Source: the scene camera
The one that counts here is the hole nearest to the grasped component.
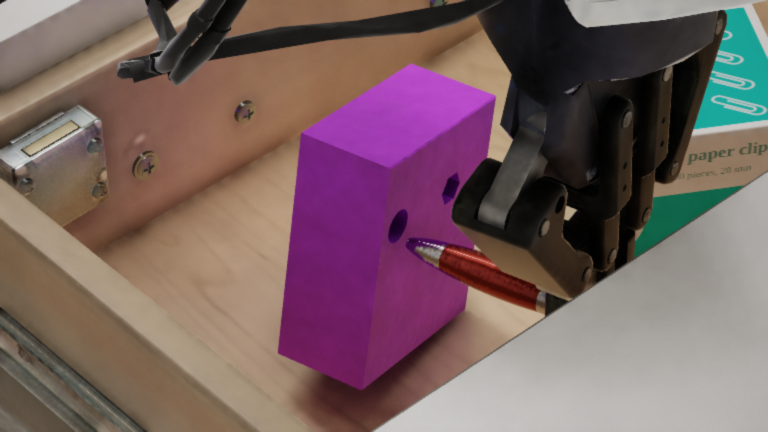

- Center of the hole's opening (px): (398, 226)
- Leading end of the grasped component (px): (407, 242)
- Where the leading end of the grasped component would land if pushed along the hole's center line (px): (396, 237)
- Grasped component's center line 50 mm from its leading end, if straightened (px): (535, 295)

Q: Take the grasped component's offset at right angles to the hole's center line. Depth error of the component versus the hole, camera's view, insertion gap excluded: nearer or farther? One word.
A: farther
